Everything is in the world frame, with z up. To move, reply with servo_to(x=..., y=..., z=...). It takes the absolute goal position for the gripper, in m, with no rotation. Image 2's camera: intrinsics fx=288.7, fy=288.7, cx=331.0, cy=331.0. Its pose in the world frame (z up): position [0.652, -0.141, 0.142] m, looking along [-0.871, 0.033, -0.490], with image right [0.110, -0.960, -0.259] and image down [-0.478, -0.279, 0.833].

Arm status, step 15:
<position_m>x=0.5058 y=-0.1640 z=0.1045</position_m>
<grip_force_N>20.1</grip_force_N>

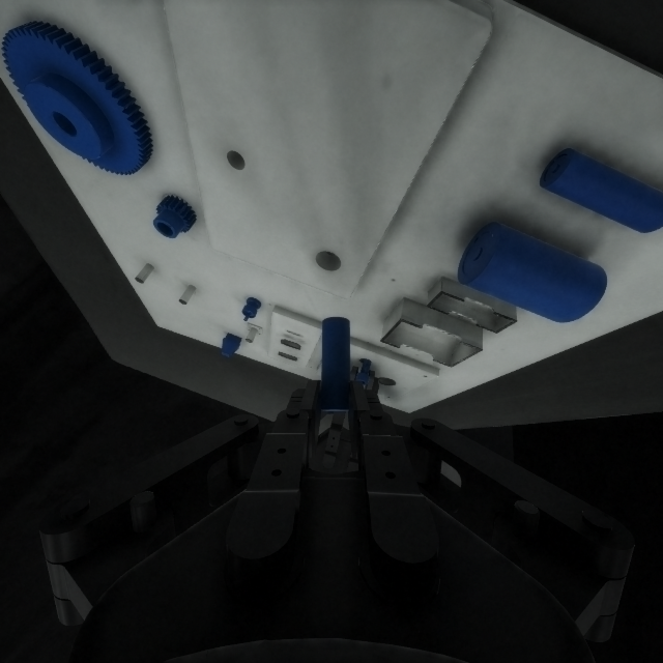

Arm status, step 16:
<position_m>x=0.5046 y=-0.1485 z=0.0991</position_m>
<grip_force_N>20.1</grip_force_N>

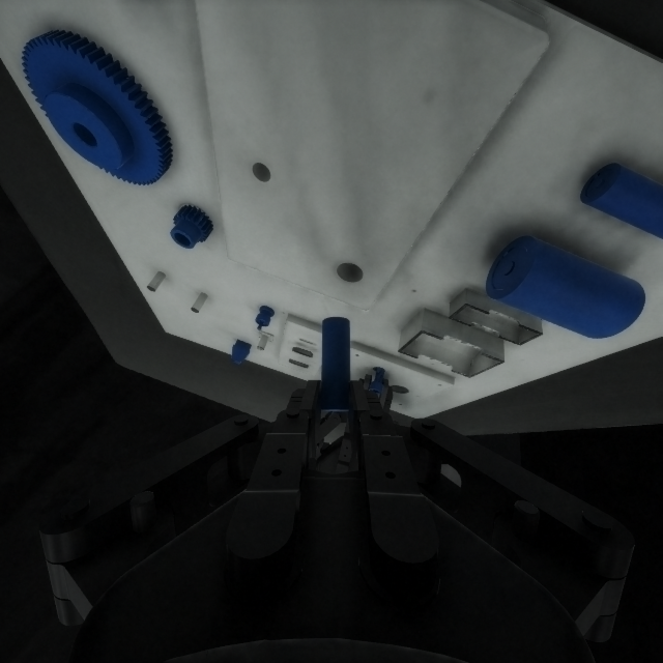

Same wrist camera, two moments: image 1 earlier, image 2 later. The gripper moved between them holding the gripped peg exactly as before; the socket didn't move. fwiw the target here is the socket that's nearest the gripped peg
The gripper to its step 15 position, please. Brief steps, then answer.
Now at x=0.5046 y=-0.1485 z=0.0991
Move by x=0.0012 y=-0.0155 z=0.0054
x: 0.5046 + 0.0012 = 0.5058
y: -0.1485 - 0.0155 = -0.1640
z: 0.0991 + 0.0054 = 0.1045
=> servo_to(x=0.5058, y=-0.1640, z=0.1045)

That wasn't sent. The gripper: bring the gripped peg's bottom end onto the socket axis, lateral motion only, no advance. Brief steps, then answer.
Now at x=0.5046 y=-0.1485 z=0.0991
Move by x=0.0045 y=0.0005 z=0.0000
x: 0.5046 + 0.0045 = 0.5091
y: -0.1485 + 0.0005 = -0.1480
z: 0.0991 + 0.0000 = 0.0991
=> servo_to(x=0.5091, y=-0.1480, z=0.0991)

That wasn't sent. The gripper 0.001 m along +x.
servo_to(x=0.5056, y=-0.1485, z=0.0991)
